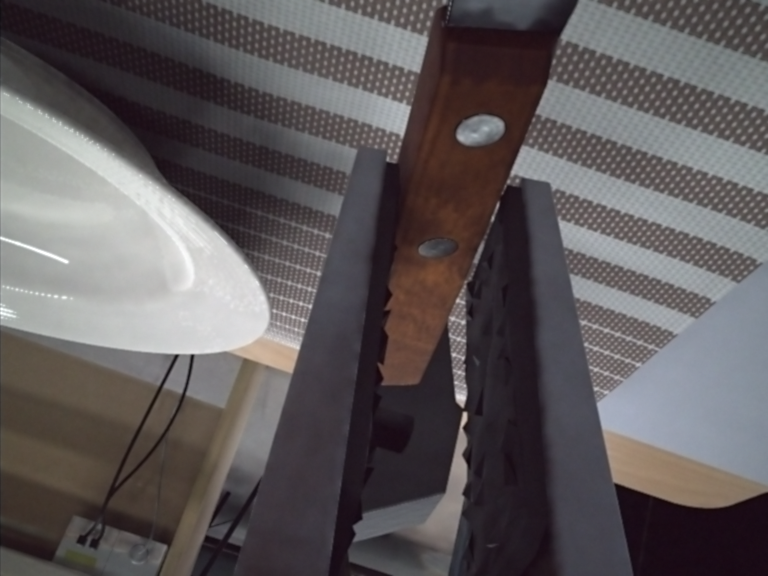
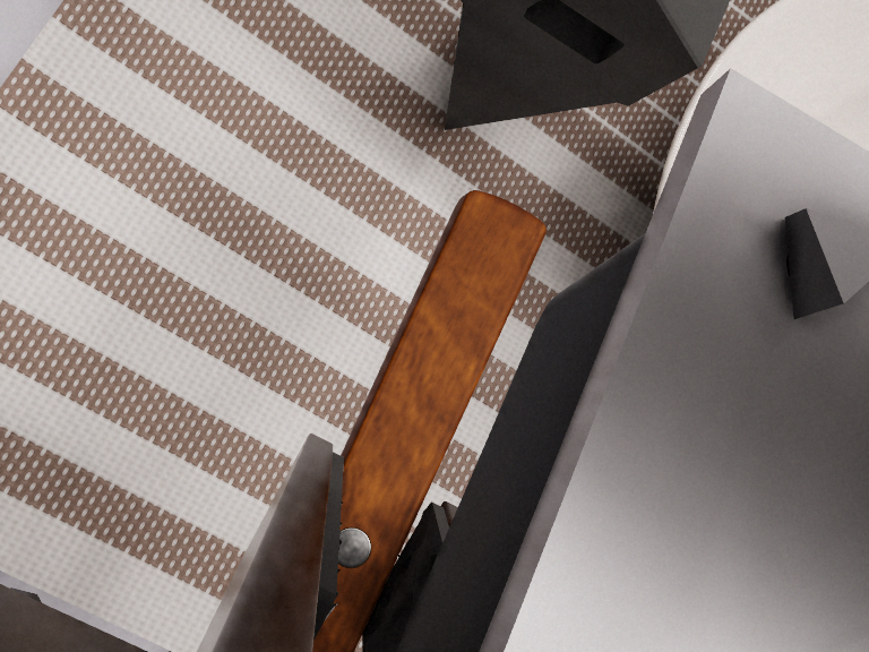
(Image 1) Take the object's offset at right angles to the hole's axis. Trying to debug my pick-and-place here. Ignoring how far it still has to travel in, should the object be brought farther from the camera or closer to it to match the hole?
Closer

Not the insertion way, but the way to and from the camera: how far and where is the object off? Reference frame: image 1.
0.8 mm too far from the camera

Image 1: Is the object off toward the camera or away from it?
away

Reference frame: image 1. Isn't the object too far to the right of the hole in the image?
No

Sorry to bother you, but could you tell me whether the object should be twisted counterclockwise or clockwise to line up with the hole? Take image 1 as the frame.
Clockwise

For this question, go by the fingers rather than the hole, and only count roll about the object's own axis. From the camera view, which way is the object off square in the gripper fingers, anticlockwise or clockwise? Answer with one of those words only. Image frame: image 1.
anticlockwise

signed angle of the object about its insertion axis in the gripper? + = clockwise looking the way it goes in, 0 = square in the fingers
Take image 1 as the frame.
-10°

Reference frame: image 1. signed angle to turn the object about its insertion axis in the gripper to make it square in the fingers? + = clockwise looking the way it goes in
+10°

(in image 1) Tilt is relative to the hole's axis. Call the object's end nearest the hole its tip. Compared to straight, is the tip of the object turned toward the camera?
No

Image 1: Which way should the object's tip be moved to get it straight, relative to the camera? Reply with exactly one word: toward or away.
toward

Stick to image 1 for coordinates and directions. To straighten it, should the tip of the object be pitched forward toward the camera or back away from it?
The tip should be pitched forward toward the camera.
